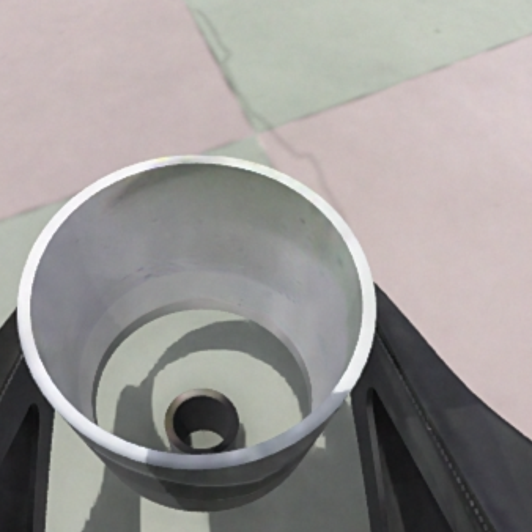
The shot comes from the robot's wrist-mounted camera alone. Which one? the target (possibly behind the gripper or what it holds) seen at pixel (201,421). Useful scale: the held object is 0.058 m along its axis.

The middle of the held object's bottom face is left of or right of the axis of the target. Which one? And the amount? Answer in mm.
Right, 0.4 mm
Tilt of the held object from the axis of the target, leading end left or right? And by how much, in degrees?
0°
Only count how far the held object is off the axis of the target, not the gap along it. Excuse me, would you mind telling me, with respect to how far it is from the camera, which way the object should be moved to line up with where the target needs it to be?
Nearer the camera
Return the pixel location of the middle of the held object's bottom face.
(202, 402)
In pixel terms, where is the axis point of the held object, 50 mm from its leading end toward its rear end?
(196, 312)
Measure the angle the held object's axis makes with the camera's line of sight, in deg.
17°
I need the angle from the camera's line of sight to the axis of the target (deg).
16°
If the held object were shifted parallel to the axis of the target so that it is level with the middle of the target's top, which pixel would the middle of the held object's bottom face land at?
(202, 409)
